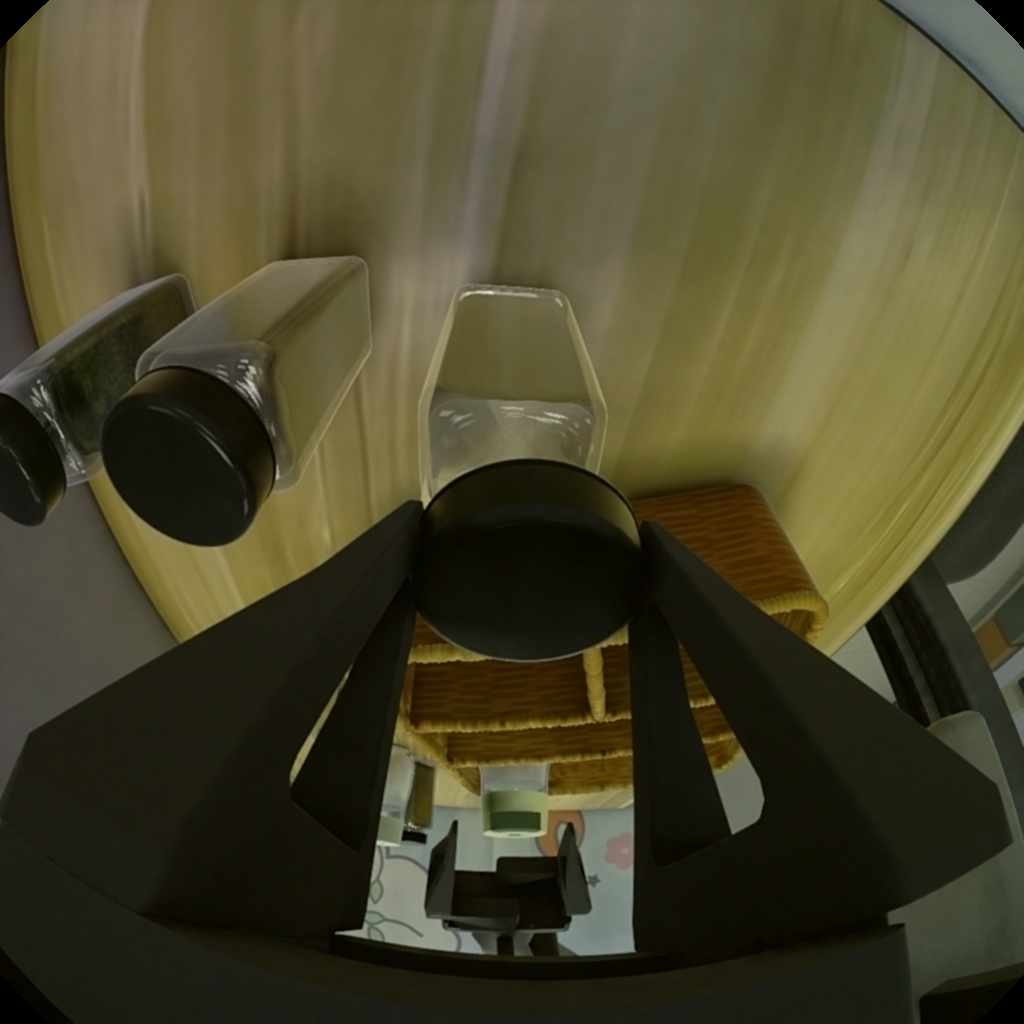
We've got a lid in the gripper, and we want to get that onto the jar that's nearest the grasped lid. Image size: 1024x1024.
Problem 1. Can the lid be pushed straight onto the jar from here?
Not yet. Move the lid 3.9 mm to the left. Then push it straight on.
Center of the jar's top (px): (508, 534)
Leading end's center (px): (527, 549)
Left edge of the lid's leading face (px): (417, 549)
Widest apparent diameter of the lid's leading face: 221 px
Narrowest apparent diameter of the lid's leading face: 158 px
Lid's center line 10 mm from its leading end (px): (529, 588)
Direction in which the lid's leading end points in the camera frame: [0.00, -0.66, 0.75]
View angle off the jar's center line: 45.7 degrees
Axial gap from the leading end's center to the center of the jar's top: 4.4 mm
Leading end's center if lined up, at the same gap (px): (507, 550)
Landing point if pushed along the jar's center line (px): (527, 533)
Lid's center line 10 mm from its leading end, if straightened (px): (529, 589)
